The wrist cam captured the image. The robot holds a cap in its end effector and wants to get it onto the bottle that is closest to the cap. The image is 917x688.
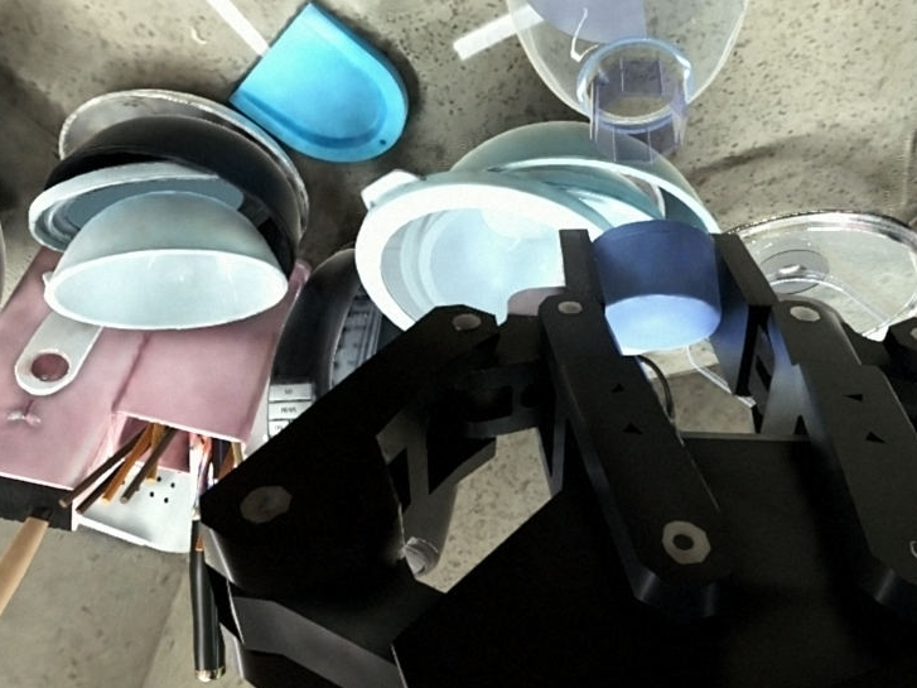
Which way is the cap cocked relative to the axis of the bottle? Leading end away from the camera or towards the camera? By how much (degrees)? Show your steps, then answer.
Leading end at (648, 254)
10 mm back along its center line: (651, 291)
If it were straight, that would be at (651, 288)
The difference has a component of 4.0 px away from the camera
At about 2.64 px/mm, that's 4.0 / 2.64 = 1.5 mm
Its back end leans asin(1.5 / 10) = 9° that way, so its leading end points towards the camera
Answer: Towards, 9°
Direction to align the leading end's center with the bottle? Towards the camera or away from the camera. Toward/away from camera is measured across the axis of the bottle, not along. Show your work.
Leading end at (648, 254), bottle at (638, 130)
Gap along the axis ≈ 29.4 mm
Pushed straight on, it lands at (641, 169)
Its miss has a component of 39.4 px away from the camera
Scale that way ≈ 2.93 px/mm
Offset = 39.4 / 2.93 = 13.4 mm
Answer: Towards
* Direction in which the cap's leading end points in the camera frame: [0.04, -0.85, 0.53]
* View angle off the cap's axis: 59°
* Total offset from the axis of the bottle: 13.5 mm
